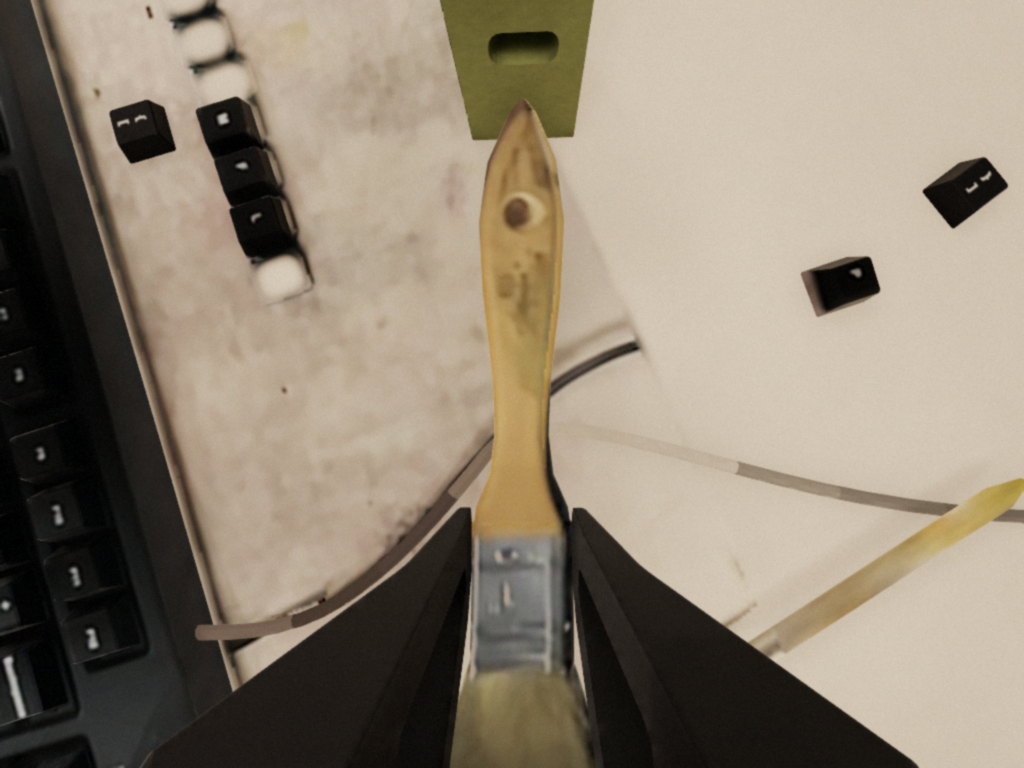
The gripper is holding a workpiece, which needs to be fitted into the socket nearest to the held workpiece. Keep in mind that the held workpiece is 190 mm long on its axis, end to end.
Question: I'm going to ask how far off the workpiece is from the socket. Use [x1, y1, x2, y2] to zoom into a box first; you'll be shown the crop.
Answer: [300, 0, 650, 350]
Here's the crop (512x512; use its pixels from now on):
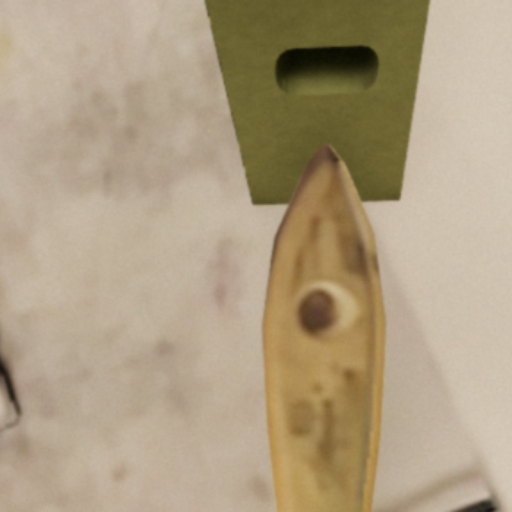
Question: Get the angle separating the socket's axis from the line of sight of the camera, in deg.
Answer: 51°
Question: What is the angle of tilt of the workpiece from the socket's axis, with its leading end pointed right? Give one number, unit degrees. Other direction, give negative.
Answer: 0
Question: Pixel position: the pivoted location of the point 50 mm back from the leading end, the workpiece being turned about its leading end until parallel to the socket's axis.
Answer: [326, 414]
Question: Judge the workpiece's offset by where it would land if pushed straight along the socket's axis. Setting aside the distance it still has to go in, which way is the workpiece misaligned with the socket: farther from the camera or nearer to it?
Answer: Farther
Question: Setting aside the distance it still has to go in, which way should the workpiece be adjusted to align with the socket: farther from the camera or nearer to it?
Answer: Nearer
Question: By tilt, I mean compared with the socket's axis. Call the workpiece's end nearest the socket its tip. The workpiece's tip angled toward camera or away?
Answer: away
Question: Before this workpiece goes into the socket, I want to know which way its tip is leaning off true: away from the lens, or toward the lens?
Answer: Away from the lens
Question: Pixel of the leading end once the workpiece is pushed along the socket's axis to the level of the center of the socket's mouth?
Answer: [324, 95]
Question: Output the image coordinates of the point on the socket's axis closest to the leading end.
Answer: [326, 131]
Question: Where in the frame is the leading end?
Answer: [325, 151]
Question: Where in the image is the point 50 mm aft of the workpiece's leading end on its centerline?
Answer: [325, 409]
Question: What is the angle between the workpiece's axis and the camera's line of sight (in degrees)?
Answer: 53°
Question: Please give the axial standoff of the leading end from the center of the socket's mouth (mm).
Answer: 11.0 mm
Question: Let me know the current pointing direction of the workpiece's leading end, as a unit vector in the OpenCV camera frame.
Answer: [0.00, -1.00, 0.09]
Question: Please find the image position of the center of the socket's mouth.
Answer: [326, 71]
